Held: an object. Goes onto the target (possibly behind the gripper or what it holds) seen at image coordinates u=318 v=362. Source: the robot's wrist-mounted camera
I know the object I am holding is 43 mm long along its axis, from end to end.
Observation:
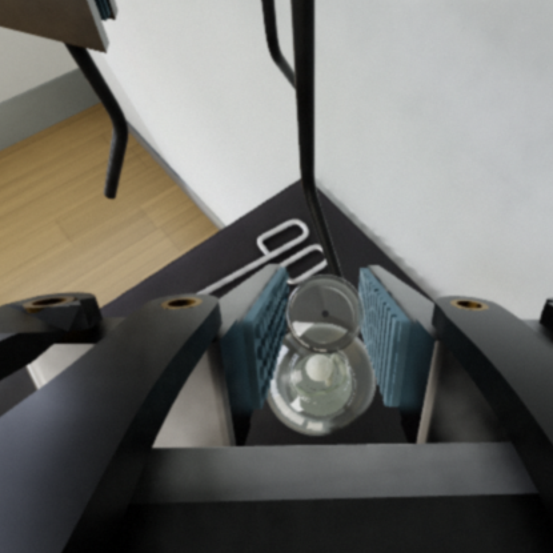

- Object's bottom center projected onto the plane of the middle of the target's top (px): (324, 347)
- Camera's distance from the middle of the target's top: 17.7 cm
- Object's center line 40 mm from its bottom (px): (325, 314)
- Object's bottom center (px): (324, 316)

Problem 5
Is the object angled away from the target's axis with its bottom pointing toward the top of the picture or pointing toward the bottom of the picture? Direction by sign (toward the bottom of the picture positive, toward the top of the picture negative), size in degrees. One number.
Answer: -19

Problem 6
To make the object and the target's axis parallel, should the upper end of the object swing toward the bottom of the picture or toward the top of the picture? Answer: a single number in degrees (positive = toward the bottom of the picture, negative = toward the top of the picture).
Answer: -19

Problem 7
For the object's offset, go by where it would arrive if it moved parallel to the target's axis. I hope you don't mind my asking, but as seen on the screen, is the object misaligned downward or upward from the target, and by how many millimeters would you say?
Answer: Upward, 9.8 mm

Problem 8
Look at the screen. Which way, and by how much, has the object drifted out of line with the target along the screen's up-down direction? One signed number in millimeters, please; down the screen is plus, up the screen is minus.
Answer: -9.8 mm

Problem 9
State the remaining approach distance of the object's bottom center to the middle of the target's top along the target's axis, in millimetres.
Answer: Can't tell exactly from nearly end-on: probably 44 to 62 mm. A side view would help.
